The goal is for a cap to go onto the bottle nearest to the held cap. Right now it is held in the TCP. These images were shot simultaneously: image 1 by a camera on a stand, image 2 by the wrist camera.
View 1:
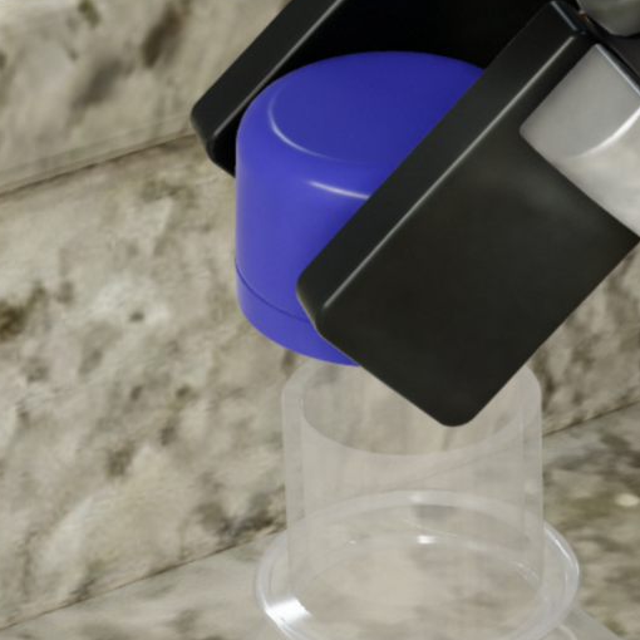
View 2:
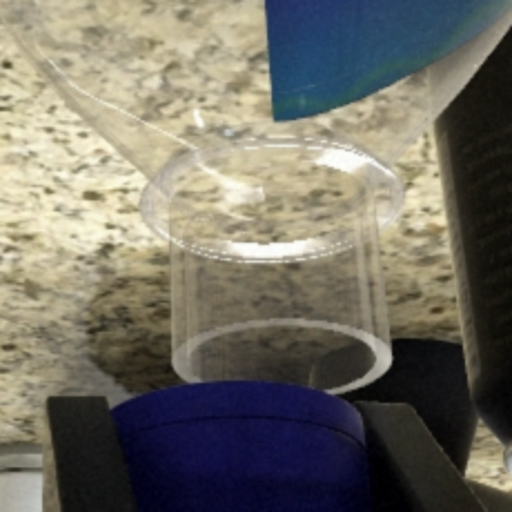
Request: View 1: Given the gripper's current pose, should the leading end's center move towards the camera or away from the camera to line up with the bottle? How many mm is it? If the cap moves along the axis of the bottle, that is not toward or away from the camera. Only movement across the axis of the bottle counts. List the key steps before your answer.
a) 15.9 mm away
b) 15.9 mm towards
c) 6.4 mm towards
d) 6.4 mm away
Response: View 1: leading end at x=389, y=288, bottle at x=410, y=397
View 2: leading end at x=227, y=427, bottle at x=280, y=362
Let g be the gap along the axis, d the offset away from view 1's camera, and s the offset to the right in view 1
s ≈ -1.7 mm
In view 1 it looks 10.6 mm out along the axis: 0.86 g + 0.51 d = 10.6
In view 2 it looks -6.4 mm across the axis (right is positive): -0.87 d + 0.5 s = -6.4
Solving: g = 8.5 mm, d = 6.4 mm
Answer: c
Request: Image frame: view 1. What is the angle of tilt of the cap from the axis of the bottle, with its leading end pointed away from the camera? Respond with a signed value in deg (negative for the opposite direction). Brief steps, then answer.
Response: Leading end at x=389, y=288
10 mm back along its center line: x=388, y=199
If it were straight, that would be at x=386, y=198
The difference has a component of 1.3 px towards the camera
At about 4.89 px/mm, that's 1.3 / 4.89 = 0.3 mm
Its back end leans asin(0.3 / 10) = 2° that way, so its leading end points away from the camera
Answer: 2
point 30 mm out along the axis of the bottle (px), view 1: x=401, y=120
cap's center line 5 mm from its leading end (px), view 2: x=230, y=470
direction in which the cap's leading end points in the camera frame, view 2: [0.03, -0.85, 0.53]
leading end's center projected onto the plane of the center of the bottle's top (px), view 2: x=224, y=358
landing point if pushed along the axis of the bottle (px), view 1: x=392, y=364
